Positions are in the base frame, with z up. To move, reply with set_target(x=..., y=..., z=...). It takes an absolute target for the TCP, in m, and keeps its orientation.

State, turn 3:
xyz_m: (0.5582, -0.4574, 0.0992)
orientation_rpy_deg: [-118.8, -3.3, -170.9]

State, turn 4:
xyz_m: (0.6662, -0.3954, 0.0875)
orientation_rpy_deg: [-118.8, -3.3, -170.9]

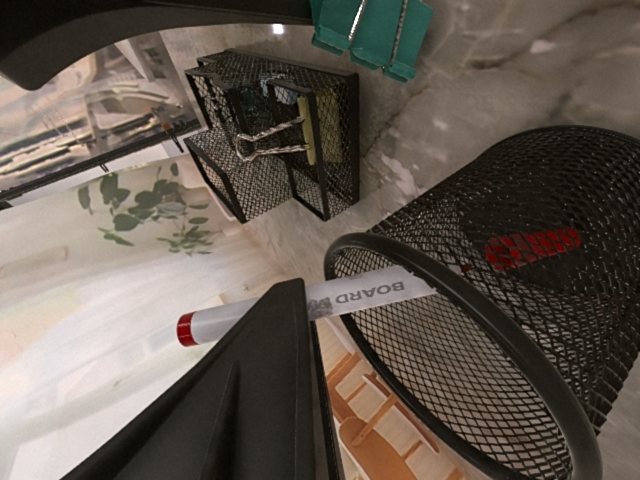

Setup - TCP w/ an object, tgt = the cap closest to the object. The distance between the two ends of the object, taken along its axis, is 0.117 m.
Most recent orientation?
[-118.8, -3.3, -170.9]
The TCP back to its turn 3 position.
set_target(x=0.5582, y=-0.4574, z=0.0992)
